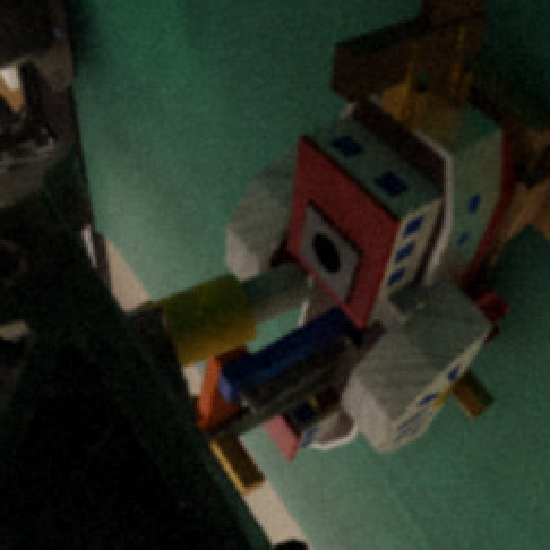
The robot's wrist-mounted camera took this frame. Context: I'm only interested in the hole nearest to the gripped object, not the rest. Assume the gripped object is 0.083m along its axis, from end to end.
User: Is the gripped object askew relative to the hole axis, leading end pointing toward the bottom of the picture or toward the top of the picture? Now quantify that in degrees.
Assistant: Down, 6°

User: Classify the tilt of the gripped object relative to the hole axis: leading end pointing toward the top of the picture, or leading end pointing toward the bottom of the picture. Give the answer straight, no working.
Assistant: Down

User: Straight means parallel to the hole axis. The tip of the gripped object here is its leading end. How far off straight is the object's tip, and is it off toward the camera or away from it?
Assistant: 8°, toward the camera

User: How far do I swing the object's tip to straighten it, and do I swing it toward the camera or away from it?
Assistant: 8°, away from the camera

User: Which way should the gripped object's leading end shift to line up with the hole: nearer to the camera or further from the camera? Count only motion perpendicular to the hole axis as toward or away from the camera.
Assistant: Further

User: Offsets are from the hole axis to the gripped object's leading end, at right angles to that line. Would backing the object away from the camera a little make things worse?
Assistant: No

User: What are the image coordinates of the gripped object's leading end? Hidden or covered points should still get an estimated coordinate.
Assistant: x=301, y=281

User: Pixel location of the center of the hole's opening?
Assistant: x=326, y=253

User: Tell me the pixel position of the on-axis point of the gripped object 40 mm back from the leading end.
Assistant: x=184, y=328

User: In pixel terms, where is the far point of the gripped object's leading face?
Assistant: x=296, y=284

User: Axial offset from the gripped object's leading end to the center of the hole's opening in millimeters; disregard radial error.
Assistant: 17.0 mm

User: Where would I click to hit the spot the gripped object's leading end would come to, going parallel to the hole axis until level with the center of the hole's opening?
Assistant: x=342, y=258

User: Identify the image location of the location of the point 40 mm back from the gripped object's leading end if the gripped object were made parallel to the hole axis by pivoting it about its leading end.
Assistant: x=193, y=339

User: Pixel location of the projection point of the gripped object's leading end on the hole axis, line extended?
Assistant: x=286, y=274
